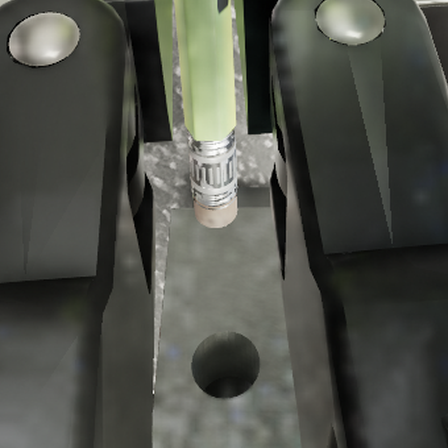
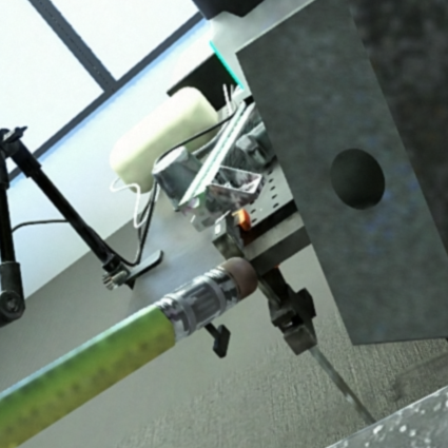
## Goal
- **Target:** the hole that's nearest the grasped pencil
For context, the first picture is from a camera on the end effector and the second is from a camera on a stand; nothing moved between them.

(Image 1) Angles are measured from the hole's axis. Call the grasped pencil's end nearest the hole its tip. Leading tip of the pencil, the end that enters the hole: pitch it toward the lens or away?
Away
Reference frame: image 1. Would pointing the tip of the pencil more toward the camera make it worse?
Yes
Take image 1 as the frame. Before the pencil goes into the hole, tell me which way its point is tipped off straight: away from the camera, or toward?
Toward
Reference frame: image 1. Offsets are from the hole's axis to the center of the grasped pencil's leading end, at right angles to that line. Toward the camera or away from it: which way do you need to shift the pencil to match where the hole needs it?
Toward
